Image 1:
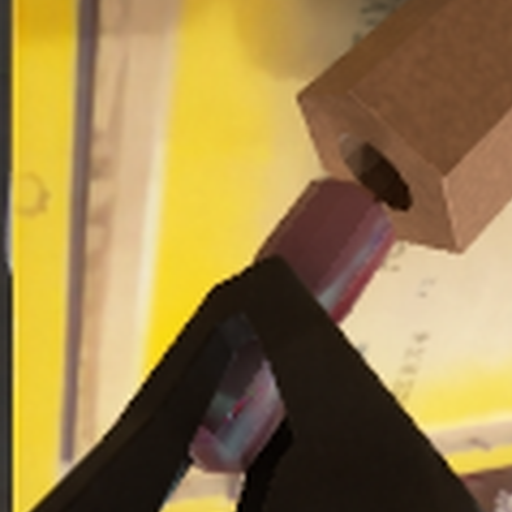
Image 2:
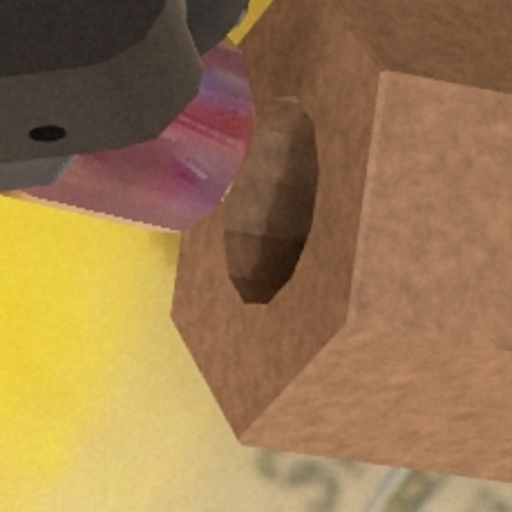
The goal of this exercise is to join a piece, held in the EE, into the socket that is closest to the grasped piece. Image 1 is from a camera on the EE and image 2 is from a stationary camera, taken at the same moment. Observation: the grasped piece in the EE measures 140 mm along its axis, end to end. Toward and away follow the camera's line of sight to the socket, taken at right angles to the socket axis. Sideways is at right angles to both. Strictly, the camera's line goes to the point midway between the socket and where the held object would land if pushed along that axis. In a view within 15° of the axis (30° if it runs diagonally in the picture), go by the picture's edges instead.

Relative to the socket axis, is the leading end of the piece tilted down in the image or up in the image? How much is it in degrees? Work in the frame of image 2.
3° down
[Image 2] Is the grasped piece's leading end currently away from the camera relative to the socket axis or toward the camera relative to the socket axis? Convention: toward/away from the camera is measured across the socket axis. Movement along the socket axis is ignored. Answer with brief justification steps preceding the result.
Image 2: leading end at [217, 137], socket at [270, 200]
Image 1: leading end at [360, 201], socket at [374, 173]
Let g be the gap along the axis, d the offset away from image 2's camera, and s the offset downward in image 2
s ≈ -5.2 mm
In image 2 it looks 6.1 mm out along the axis: 0.91 g + 0.42 d = 6.1
In image 1 it looks 2.1 mm across the axis (down is positive): -0.85 d + 0.52 s = 2.1
Solving: g = 9.3 mm, d = -5.7 mm
So: toward
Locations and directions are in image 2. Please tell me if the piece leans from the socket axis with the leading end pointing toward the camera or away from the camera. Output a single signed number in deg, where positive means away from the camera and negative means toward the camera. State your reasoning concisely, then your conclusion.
If it were straight, the piece would be seen about 66° from end-on
It's seen about 54° from end-on
Its tail end leans 66 - 54 = 12° toward the camera, so its leading end points away from the camera
So: 12
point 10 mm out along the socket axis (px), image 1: [342, 203]
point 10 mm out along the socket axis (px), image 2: [179, 184]
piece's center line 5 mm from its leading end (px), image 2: [177, 127]
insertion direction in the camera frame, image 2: [0.89, 0.15, 0.43]
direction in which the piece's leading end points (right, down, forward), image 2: [0.76, 0.19, 0.62]
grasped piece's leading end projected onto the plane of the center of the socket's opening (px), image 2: [302, 153]
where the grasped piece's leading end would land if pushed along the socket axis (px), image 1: [391, 171]
